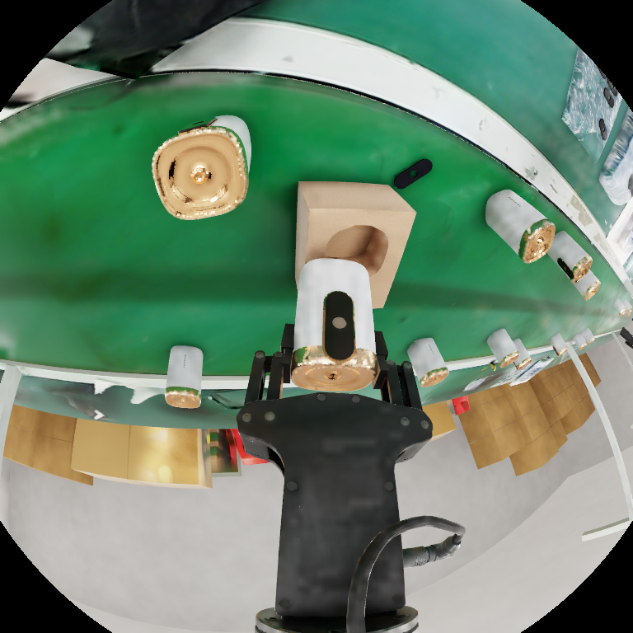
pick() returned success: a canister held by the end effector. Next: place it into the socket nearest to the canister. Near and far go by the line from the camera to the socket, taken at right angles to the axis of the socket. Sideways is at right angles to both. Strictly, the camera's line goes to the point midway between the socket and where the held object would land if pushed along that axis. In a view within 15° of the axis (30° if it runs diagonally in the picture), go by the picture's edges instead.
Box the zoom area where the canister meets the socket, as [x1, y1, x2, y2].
[210, 150, 490, 430]
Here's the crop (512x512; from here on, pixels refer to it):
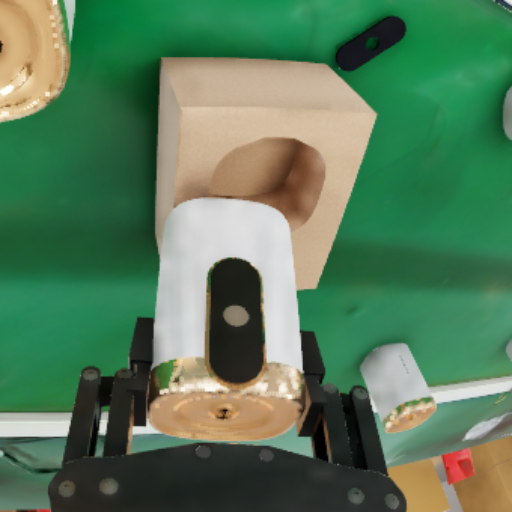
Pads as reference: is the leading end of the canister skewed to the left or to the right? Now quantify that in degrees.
Left, 0.6°
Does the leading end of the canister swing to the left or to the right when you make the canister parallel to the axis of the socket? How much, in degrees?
Left, 14.4°
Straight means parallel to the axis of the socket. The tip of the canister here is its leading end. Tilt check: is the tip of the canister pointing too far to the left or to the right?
right
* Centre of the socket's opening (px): x=267, y=193
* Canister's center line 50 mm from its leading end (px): x=224, y=352
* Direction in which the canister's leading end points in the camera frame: [0.04, -0.84, 0.54]
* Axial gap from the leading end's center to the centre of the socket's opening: 19.7 mm
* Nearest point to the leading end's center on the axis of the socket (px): x=281, y=222
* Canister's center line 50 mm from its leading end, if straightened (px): x=258, y=341
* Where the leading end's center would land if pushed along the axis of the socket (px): x=214, y=209
